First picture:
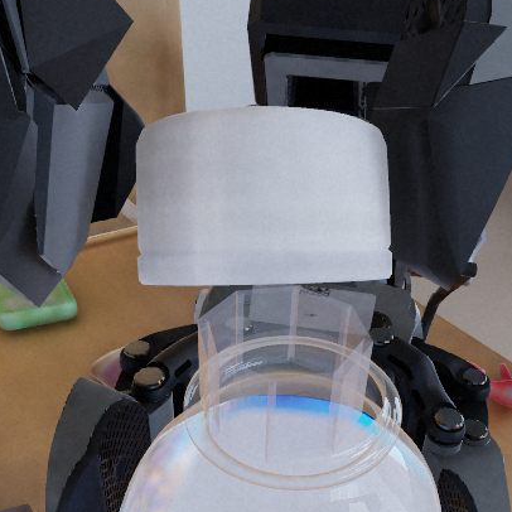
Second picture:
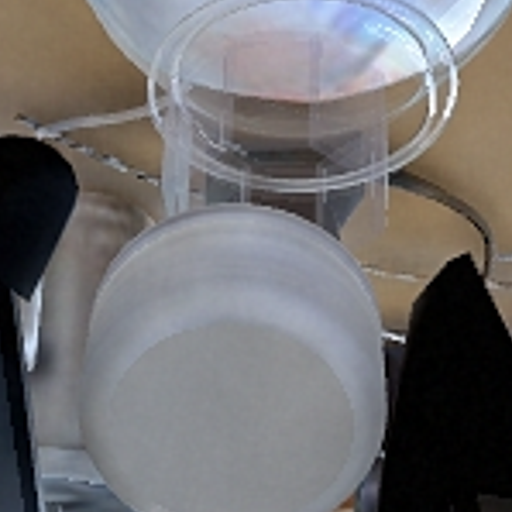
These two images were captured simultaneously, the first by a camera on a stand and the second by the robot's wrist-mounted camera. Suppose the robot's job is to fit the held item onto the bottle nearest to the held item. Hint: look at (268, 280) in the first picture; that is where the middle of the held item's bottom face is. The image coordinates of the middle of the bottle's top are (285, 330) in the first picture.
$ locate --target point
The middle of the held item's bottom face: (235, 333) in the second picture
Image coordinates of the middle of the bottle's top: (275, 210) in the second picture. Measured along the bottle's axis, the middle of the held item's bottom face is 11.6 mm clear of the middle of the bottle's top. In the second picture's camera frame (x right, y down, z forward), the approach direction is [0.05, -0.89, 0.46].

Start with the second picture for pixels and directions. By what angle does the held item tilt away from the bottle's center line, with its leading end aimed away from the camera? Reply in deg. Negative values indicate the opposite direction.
29
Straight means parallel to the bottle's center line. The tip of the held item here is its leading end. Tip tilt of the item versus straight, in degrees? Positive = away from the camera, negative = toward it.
+29°
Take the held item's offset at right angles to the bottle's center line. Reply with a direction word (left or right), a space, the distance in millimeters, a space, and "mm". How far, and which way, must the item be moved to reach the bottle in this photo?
right 3.6 mm
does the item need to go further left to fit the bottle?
no
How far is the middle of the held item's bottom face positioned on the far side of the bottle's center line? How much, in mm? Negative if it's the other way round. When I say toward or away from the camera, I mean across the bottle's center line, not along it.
5.6
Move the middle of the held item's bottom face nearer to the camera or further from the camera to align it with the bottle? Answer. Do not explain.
nearer
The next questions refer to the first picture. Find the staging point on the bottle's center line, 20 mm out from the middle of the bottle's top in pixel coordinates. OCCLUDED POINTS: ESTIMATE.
(293, 196)
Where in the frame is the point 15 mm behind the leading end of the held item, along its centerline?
(264, 153)
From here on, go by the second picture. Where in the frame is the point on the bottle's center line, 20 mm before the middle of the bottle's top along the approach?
(269, 380)
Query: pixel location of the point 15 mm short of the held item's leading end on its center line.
(231, 415)
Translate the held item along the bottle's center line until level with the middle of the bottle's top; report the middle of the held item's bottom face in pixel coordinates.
(240, 239)
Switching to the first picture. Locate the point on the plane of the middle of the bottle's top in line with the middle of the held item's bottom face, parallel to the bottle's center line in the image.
(264, 356)
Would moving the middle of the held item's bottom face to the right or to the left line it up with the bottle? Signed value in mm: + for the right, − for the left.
2.5
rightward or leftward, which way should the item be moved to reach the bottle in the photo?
rightward
